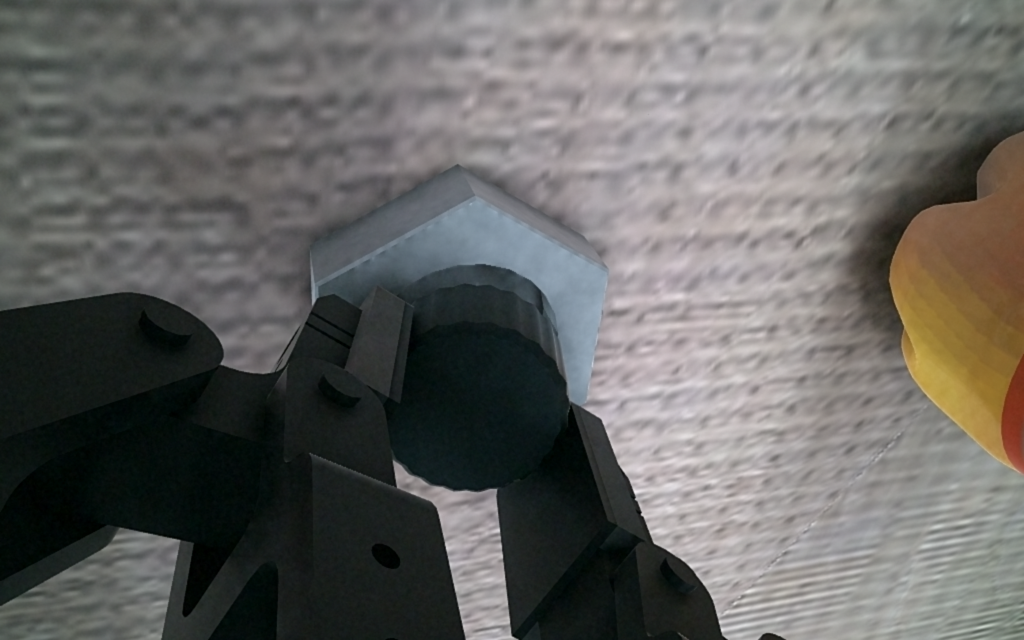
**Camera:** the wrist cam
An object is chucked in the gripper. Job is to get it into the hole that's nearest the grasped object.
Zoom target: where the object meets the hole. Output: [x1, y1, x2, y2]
[280, 140, 670, 530]
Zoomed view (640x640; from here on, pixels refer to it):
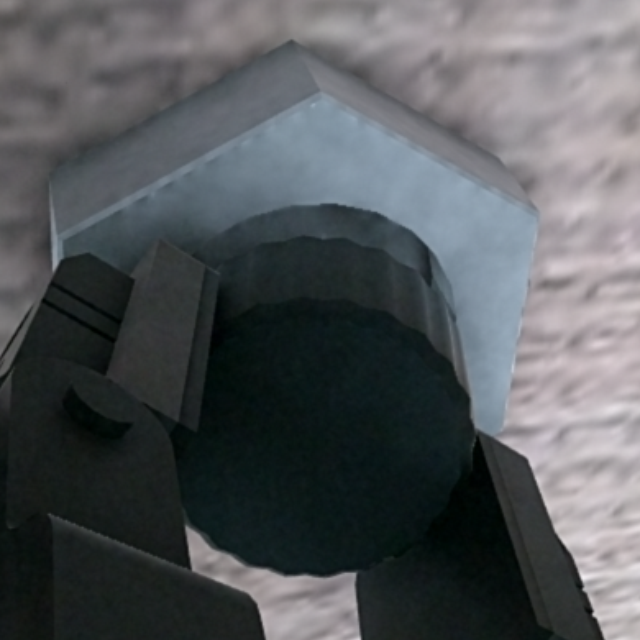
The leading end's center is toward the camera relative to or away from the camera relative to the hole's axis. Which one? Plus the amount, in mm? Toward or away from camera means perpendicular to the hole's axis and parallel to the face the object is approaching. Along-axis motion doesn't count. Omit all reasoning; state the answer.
Toward, 0.5 mm
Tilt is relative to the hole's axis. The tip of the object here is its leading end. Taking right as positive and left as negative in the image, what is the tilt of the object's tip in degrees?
10°
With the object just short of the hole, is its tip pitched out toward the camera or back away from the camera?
Back away from the camera
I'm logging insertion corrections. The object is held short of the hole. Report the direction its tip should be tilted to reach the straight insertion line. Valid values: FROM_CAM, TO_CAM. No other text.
TO_CAM
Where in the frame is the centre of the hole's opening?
(303, 345)
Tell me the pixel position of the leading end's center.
(314, 375)
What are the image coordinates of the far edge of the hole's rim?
(346, 458)
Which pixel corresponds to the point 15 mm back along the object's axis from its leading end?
(313, 451)
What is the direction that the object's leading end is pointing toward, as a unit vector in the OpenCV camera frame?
[-0.04, -0.42, 0.91]
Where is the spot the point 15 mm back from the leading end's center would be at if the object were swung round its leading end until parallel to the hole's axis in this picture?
(349, 465)
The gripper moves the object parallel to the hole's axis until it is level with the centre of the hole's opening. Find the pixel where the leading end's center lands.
(301, 342)
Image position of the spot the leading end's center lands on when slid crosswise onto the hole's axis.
(316, 379)
